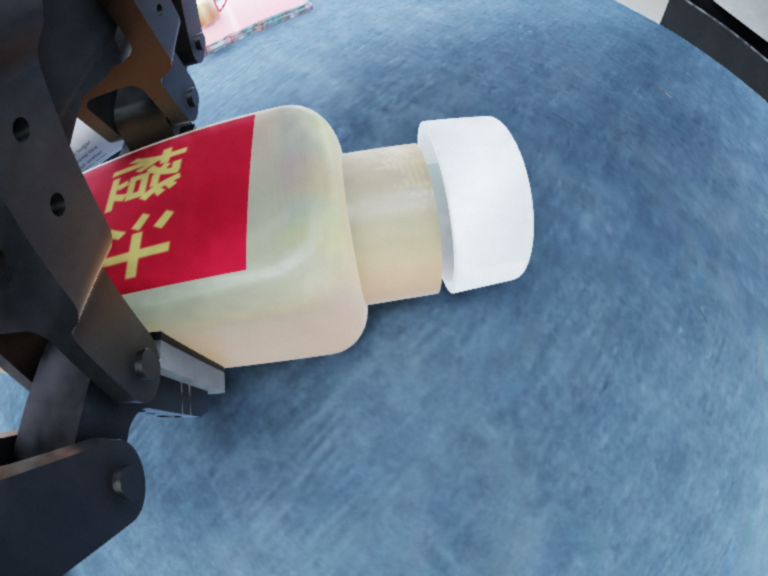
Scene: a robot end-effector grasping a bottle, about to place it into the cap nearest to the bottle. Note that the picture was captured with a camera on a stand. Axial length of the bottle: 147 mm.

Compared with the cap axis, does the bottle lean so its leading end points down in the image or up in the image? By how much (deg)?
1 deg down

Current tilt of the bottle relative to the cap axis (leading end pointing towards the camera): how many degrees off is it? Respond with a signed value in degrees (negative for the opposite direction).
-2

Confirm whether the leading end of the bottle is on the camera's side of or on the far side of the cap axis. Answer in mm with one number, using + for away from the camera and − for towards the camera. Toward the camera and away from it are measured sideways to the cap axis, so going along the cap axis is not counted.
2

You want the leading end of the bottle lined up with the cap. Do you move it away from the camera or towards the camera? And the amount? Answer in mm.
2 mm towards
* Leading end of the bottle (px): (424, 218)
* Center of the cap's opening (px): (435, 207)
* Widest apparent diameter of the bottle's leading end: 152 px
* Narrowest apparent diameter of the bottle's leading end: 23 px
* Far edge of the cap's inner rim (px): (426, 210)
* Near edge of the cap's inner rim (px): (448, 204)
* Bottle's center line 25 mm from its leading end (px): (317, 236)
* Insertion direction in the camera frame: [0.98, -0.18, -0.04]
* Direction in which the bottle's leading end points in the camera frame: [0.99, -0.16, 0.01]
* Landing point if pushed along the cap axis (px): (435, 216)
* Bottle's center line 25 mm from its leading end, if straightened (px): (318, 238)
